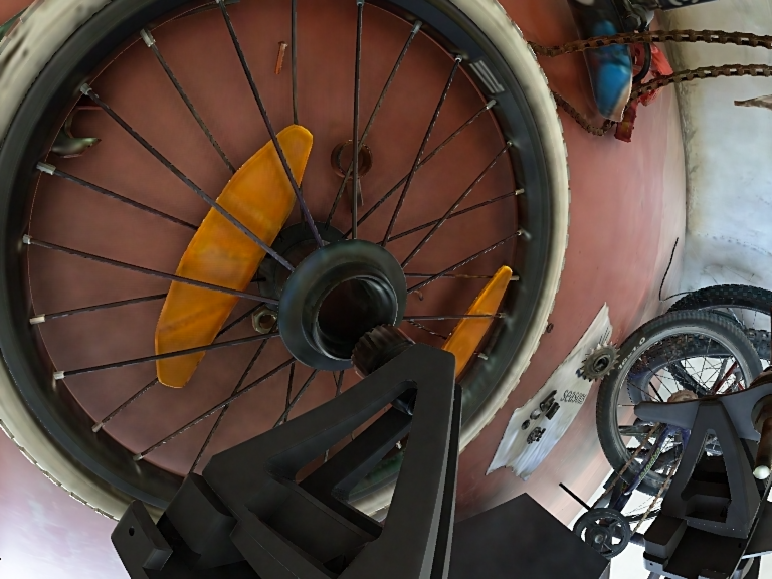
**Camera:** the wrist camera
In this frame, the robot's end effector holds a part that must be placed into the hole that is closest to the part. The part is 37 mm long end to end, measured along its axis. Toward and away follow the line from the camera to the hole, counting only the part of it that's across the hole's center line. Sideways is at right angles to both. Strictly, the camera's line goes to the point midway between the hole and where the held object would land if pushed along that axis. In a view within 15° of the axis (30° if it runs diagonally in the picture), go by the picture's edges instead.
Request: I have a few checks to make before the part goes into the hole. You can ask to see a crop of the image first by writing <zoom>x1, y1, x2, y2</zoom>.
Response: <zoom>290, 220, 510, 440</zoom>
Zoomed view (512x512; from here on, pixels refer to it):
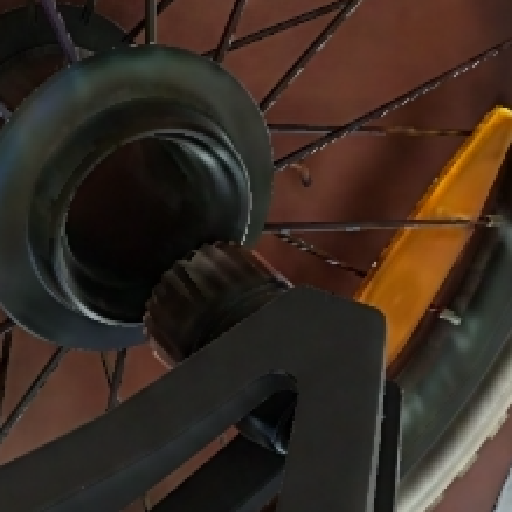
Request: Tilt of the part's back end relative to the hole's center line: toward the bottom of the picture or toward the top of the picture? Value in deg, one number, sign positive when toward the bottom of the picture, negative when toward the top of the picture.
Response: 0
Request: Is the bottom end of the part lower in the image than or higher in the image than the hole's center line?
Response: Lower
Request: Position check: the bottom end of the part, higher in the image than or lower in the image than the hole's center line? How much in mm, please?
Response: 4 mm lower
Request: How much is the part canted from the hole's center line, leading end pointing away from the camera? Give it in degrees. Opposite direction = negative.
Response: -11
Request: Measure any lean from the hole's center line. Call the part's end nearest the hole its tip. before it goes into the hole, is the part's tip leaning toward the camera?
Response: yes
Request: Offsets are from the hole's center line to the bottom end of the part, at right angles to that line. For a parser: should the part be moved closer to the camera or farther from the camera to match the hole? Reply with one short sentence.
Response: It should be moved closer to the camera.
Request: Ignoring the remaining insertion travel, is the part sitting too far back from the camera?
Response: Yes.
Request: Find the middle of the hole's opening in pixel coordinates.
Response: (157, 229)
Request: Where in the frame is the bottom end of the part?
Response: (196, 295)
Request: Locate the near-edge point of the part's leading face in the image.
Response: (164, 265)
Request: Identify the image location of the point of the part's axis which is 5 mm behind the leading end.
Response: (214, 312)
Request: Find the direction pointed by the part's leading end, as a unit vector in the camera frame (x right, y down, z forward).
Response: [-0.60, -0.45, 0.66]
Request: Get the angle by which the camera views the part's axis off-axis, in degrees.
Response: 53
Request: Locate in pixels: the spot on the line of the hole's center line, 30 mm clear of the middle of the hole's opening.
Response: (252, 316)
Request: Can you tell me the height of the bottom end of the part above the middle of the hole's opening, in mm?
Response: 8
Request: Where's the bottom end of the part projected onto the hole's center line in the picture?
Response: (179, 250)
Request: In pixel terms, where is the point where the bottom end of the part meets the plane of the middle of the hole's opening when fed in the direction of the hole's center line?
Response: (174, 273)
